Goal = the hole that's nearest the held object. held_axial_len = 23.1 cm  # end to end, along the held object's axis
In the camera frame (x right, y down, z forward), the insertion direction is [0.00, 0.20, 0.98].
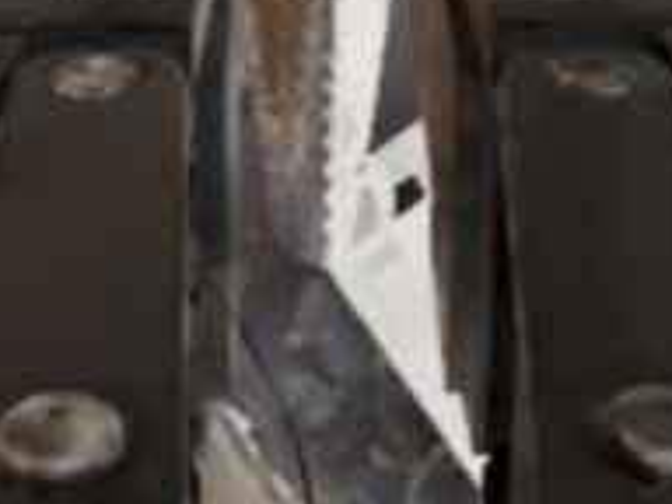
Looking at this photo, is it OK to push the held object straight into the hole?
Not yet. Tilt the held object's rear end 4° down in the image, pivoting on its bottom. Shift the held object 5.0 mm right and 3.9 mm up in the image. Then slide it straight in.

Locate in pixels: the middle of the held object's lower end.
(314, 221)

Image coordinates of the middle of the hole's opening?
(340, 202)

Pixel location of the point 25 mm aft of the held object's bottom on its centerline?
(313, 201)

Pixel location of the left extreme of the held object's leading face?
(272, 221)

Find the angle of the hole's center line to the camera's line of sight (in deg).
5

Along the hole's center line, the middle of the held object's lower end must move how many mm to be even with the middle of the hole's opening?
Unclear when looking along the axis: about 0 to 36 mm. A side view would help.

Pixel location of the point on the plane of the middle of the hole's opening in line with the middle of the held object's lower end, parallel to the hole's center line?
(314, 222)

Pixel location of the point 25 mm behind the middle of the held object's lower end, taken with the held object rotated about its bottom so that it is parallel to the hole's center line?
(313, 210)
